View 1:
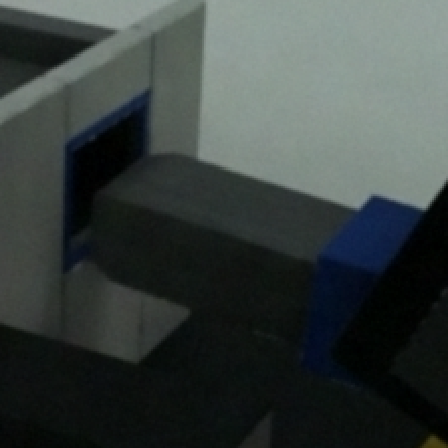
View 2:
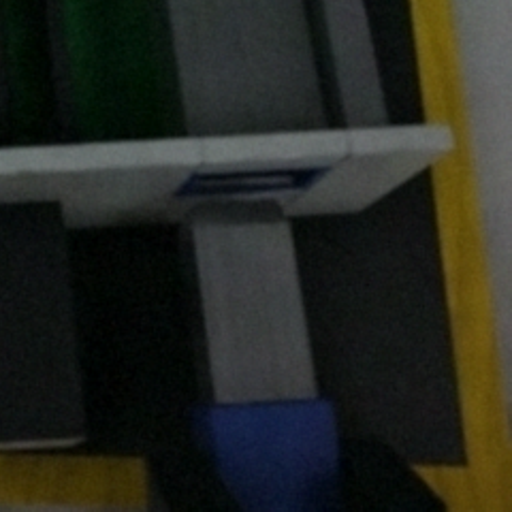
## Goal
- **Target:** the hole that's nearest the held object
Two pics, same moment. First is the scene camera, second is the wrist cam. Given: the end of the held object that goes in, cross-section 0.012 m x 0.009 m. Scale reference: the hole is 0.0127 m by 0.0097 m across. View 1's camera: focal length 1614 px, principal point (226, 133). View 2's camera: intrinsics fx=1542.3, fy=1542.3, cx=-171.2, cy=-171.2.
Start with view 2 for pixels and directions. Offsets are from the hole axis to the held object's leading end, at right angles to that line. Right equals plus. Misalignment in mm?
-3 mm
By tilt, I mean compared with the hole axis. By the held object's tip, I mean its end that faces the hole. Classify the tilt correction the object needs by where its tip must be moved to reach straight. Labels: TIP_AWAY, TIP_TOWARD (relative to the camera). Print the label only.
TIP_AWAY
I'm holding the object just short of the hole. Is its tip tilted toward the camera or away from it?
Toward the camera.
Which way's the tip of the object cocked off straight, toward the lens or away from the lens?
Toward
